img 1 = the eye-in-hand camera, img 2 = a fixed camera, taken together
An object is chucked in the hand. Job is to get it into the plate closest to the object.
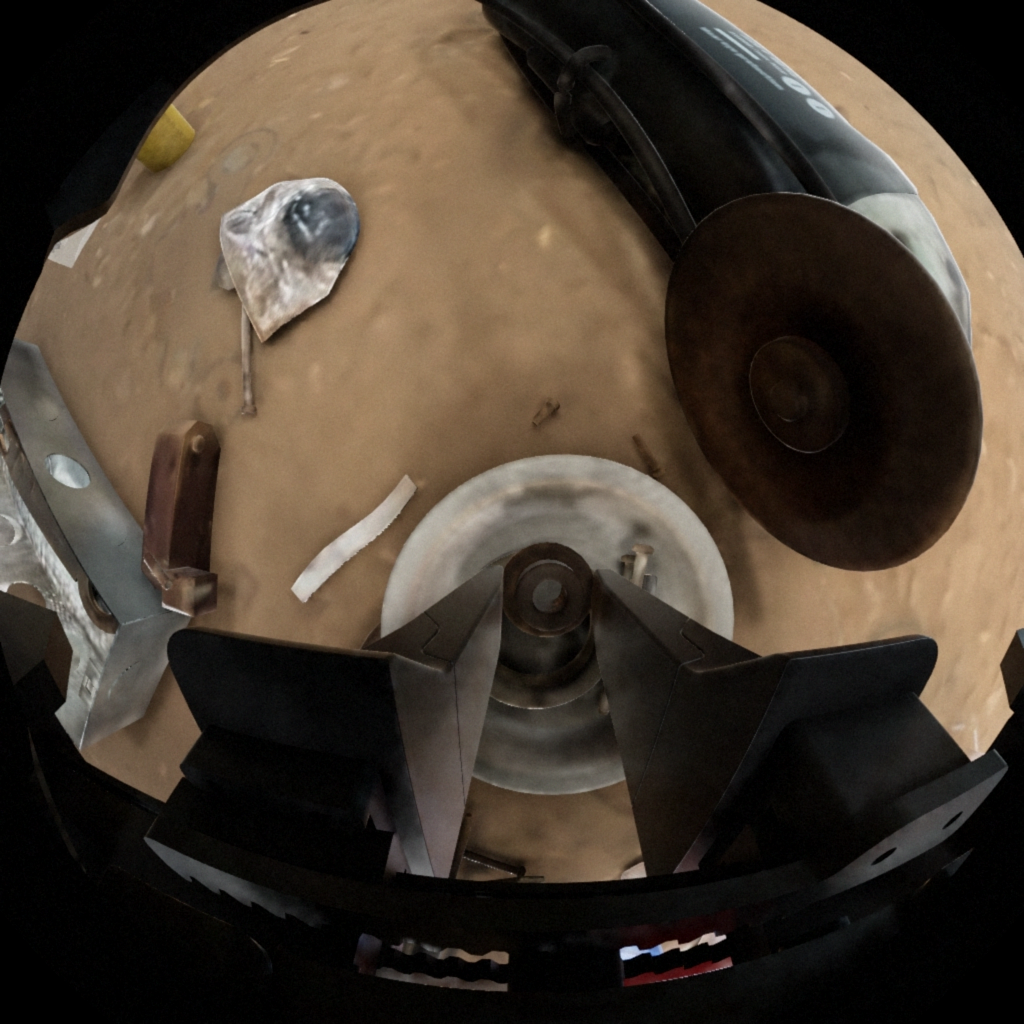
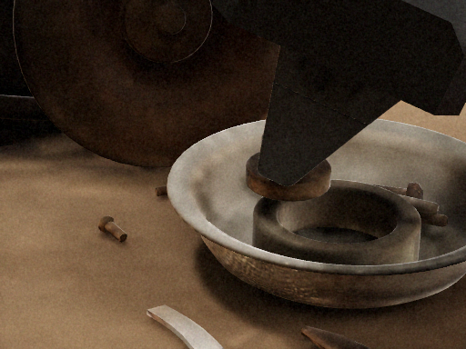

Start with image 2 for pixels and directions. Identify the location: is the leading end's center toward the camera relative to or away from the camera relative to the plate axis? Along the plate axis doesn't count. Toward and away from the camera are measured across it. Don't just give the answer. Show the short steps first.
Image 2: leading end at (287, 183), plate at (344, 185)
Image 1: leading end at (546, 587), plate at (564, 643)
Let g be the gap along the axis, d the offset away from image 2's camera, and s the offset to the right in image 2
s ≈ -16.8 mm
In image 2 it looks -0.6 mm out along the axis: 0.9 g + 0.43 d + 0.01 s = -0.6
In image 1 it looks 0.7 mm across the axis (right is positive): 0.97 d - 0.25 s = 0.7
Solving: g = 1.2 mm, d = -3.6 mm
Answer: toward
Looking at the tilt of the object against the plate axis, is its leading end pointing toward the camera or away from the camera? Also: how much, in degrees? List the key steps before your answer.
If it were straight, the object would be seen about 64° from end-on
It's seen about 64° from end-on
Its back end leans 64 - 64 = 0°
Answer: 0°
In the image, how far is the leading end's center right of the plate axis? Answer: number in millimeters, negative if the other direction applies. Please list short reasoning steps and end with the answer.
Leading end at (287, 183), plate at (344, 185)
Gap along the axis ≈ 1.2 mm
Pushed straight in, it lands at (287, 187)
Its miss has a component of 57.2 px left
Scale that way ≈ 3.41 px/mm
Offset = 57.2 / 3.41 = 16.8 mm
Answer: -16.8
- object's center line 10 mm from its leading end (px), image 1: (548, 594)
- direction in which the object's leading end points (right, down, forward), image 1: [0.01, -0.01, 1.00]
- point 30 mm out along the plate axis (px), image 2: (351, 91)
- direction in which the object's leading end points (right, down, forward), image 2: [-0.04, 0.90, 0.43]
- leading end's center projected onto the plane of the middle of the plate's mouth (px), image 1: (545, 586)
